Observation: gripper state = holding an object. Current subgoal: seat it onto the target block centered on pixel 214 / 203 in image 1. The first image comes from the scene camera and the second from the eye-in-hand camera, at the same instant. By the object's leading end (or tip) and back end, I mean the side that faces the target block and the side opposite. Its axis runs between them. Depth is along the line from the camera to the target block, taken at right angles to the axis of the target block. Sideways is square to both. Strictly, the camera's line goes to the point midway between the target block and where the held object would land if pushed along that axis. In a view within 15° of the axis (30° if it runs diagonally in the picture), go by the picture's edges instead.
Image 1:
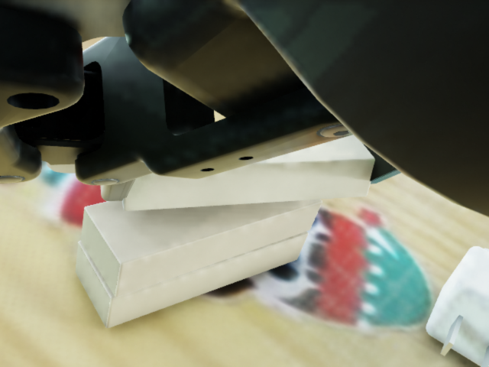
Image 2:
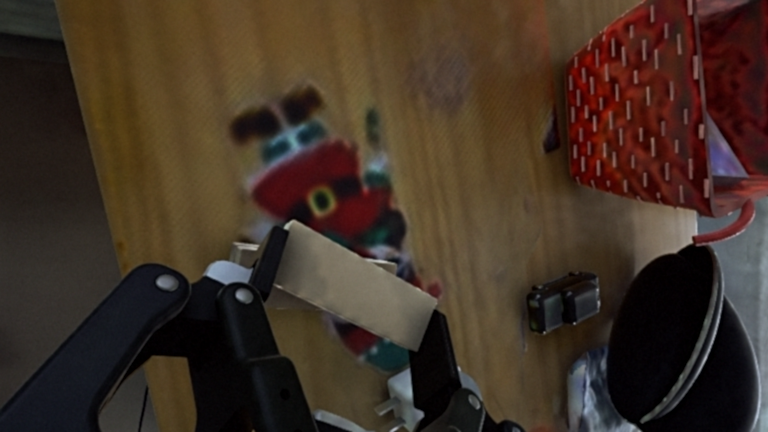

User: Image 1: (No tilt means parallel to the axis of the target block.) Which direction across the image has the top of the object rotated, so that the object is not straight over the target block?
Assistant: Left
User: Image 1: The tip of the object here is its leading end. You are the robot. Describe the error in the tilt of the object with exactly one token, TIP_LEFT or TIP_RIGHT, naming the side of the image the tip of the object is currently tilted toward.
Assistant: TIP_RIGHT
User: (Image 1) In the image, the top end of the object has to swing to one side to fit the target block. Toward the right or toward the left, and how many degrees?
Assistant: Toward the right, 8°
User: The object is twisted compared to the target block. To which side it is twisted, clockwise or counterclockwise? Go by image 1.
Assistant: Clockwise
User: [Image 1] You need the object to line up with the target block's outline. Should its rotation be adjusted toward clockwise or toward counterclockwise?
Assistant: It should be adjusted toward counterclockwise.
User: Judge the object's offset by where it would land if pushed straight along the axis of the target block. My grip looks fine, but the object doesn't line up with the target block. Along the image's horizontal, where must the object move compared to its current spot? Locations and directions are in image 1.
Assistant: To the left of it.
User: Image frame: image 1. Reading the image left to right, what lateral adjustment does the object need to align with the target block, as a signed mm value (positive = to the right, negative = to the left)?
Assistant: -6 mm
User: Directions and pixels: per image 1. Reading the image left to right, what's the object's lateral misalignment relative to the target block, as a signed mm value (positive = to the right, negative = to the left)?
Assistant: +6 mm
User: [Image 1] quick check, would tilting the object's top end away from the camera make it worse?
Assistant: yes
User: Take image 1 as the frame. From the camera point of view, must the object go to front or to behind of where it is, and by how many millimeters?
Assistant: To front, 6 mm
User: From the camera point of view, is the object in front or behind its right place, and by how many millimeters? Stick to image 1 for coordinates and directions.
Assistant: Behind, 6 mm
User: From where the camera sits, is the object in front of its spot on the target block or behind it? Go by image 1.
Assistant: behind
